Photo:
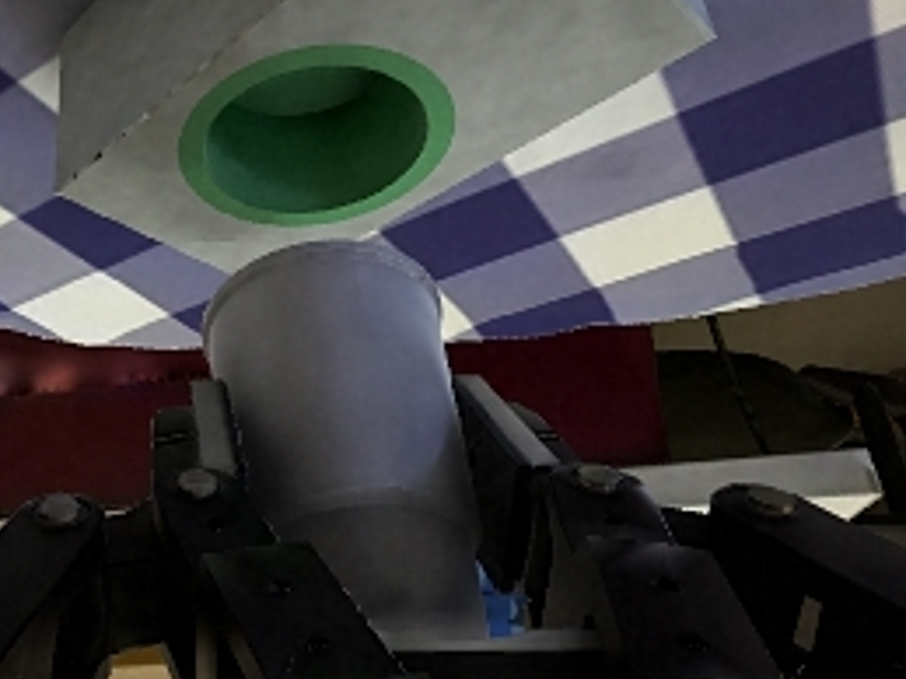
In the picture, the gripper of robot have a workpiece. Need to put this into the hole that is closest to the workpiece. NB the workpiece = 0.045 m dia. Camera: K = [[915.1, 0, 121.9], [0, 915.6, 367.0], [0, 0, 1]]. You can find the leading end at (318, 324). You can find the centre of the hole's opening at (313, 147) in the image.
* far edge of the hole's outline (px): (319, 211)
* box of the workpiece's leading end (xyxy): [202, 238, 439, 394]
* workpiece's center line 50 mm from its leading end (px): (357, 561)
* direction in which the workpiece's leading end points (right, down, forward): [0.01, -0.78, 0.63]
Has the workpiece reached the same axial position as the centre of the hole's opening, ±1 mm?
no
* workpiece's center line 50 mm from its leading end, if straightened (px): (345, 584)
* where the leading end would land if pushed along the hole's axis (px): (302, 162)
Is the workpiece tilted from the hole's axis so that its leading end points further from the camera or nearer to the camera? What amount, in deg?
further, 12°
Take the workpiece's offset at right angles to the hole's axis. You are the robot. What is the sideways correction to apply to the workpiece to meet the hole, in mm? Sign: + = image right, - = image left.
+2.6 mm
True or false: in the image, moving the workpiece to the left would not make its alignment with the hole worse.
False
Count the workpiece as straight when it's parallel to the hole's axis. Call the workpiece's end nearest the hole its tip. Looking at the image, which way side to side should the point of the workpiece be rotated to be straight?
Right
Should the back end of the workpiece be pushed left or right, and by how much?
Left, 3°
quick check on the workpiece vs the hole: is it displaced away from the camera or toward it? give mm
away from the camera, 4.3 mm
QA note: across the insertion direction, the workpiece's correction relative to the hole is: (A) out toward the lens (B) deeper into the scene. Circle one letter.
A
